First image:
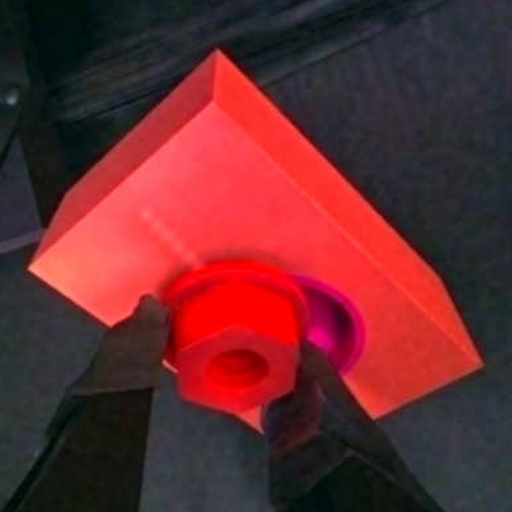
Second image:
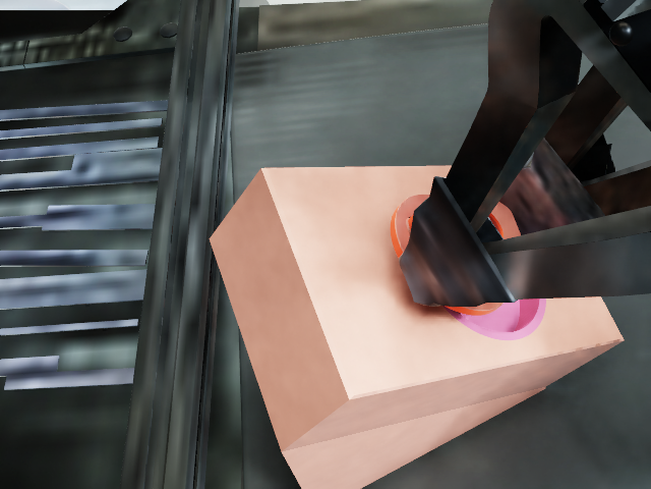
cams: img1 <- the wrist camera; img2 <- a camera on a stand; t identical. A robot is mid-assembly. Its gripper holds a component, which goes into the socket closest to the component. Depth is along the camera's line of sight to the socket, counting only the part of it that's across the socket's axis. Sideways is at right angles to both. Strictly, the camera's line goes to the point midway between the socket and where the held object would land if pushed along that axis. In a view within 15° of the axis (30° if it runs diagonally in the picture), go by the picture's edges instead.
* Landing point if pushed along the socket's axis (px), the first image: [231, 302]
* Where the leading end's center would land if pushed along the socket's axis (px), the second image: [433, 268]
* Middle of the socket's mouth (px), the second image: [481, 265]
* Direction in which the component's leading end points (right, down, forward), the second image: [-0.50, 0.58, 0.64]
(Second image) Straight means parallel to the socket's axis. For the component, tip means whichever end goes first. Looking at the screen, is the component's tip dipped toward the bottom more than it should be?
Yes
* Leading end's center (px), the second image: [447, 256]
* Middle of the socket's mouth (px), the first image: [275, 341]
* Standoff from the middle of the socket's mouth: 6 mm
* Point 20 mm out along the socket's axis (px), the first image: [282, 414]
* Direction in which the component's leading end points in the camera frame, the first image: [-0.05, -0.52, 0.85]
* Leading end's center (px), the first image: [230, 322]
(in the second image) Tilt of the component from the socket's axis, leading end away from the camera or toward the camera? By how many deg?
Toward, 5°
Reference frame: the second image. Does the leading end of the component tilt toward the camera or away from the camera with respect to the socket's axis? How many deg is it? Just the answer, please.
Toward, 5°
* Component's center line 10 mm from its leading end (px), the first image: [235, 357]
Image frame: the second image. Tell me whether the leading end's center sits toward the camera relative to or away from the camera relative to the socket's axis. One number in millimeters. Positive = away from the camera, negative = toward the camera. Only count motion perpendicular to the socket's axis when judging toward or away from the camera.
-15
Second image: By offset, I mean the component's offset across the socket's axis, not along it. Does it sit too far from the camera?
No.
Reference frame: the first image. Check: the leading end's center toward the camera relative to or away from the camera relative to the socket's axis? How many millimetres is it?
Toward, 13 mm
